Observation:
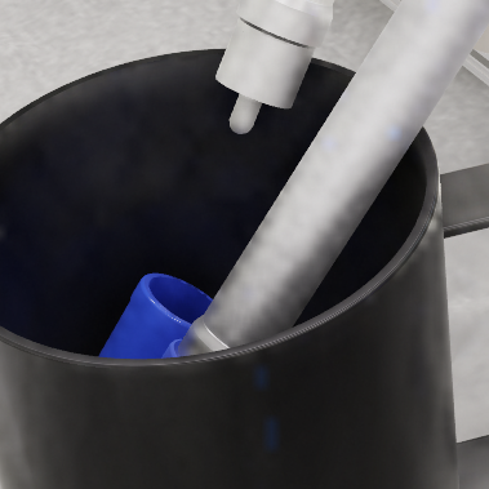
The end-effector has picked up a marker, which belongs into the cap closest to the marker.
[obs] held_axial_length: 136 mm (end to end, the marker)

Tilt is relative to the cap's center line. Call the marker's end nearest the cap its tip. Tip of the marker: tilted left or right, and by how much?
Right by 9°
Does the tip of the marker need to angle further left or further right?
Further left
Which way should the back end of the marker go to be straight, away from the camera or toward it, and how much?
Toward the camera, 7 degrees.
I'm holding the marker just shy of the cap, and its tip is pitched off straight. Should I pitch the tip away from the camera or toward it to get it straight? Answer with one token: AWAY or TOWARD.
AWAY
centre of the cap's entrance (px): [186, 302]
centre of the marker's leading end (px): [236, 133]
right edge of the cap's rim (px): [224, 325]
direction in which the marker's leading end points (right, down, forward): [-0.37, 0.89, 0.28]
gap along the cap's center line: 31.5 mm
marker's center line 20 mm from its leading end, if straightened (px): [296, 33]
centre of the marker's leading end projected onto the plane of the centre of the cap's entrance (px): [148, 281]
